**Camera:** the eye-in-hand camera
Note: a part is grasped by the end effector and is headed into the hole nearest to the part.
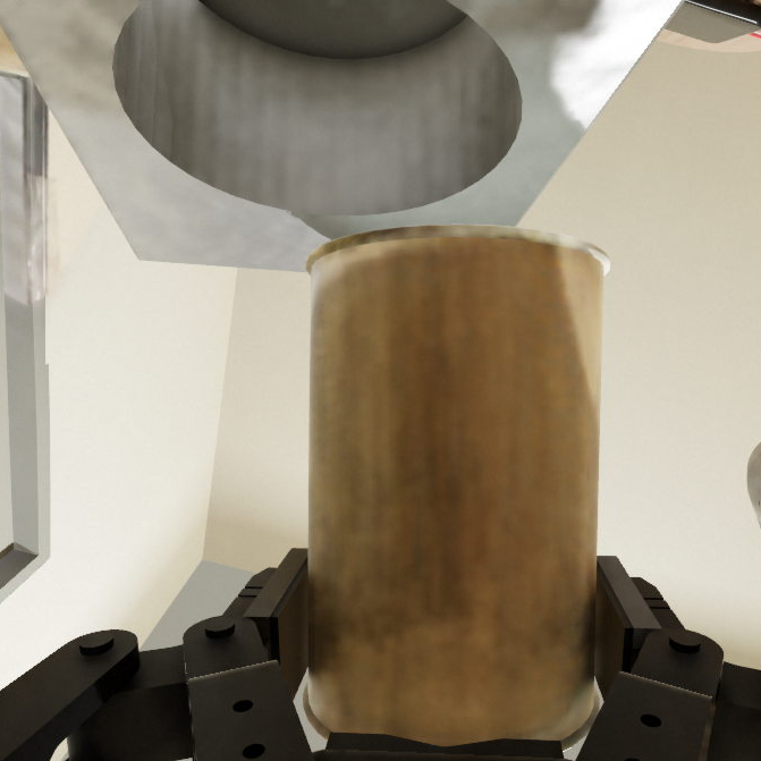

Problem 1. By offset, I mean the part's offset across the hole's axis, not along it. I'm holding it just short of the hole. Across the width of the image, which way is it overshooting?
To the right.
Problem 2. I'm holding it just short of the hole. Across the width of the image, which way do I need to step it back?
To the left.
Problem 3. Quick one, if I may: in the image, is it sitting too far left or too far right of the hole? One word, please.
right
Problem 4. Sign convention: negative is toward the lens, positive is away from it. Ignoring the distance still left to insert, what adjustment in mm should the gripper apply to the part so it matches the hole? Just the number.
-31.6
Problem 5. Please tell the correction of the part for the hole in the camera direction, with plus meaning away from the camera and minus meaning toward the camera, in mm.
-31.6 mm
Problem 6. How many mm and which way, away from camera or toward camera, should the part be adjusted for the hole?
31.6 mm toward the camera.
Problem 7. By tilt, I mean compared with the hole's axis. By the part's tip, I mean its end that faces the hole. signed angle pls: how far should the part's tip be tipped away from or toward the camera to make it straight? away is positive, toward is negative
+10°
